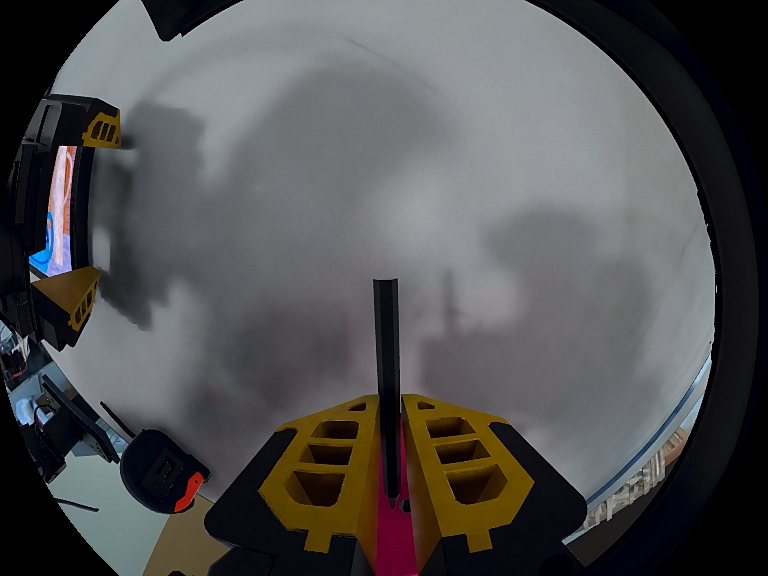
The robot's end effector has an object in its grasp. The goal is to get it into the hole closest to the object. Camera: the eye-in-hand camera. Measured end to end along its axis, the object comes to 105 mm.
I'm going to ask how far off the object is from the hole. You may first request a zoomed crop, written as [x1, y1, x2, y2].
[340, 430, 440, 530]
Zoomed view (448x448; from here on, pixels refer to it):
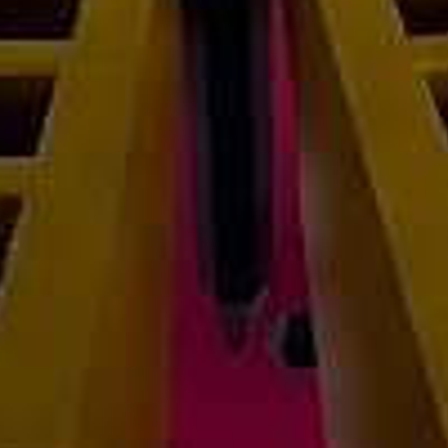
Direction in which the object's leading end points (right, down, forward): [0.04, 0.99, 0.14]
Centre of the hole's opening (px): [309, 339]

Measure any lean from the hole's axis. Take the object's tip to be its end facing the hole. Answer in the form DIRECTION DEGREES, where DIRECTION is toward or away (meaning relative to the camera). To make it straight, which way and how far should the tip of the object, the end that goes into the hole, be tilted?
away 9

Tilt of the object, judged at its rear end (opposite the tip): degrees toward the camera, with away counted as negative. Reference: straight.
-9°
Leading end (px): [237, 350]

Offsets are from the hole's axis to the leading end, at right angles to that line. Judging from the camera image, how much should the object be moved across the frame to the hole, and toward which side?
8 mm toward the right

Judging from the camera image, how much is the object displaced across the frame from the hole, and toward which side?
8 mm toward the left

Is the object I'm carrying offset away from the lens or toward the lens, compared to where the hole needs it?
It's offset toward the lens.

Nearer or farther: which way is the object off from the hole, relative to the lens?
Nearer
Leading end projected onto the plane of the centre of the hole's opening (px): [237, 368]

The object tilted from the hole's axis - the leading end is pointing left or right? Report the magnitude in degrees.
1° right
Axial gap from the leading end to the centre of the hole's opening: 0.005 m
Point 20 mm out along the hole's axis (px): [317, 255]
